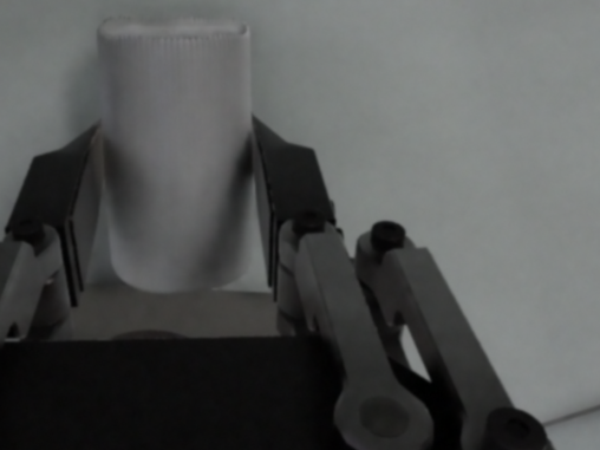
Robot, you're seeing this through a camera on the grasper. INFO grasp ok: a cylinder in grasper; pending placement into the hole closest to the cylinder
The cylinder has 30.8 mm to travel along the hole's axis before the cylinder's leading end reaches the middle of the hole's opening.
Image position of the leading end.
(182, 262)

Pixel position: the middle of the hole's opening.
(152, 371)

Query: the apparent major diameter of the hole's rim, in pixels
140 px

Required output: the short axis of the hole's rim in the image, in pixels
91 px

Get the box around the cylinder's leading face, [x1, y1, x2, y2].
[113, 233, 251, 298]

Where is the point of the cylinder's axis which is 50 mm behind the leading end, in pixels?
(174, 78)

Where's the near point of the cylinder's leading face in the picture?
(180, 298)

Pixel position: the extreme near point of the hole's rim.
(147, 421)

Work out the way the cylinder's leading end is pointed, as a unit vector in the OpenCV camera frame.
[0.03, 0.94, 0.34]

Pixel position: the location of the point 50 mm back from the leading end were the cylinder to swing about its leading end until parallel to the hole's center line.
(196, 80)

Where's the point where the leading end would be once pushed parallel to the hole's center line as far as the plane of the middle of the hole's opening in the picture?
(175, 358)

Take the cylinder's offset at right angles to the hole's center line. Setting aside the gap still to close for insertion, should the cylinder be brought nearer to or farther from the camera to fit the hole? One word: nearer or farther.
nearer

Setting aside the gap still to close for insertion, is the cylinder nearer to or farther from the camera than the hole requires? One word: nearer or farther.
farther

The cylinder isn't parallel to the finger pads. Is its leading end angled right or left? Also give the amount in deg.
0 deg

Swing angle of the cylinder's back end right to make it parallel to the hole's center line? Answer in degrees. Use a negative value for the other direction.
6

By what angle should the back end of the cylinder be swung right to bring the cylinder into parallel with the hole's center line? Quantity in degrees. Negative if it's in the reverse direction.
6

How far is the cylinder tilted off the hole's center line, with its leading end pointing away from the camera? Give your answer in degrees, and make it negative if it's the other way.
-1

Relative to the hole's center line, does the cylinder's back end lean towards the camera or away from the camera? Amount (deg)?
Away, 1 deg

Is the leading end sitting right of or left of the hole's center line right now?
Right

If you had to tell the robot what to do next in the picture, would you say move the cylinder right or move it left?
I'd say move it left.
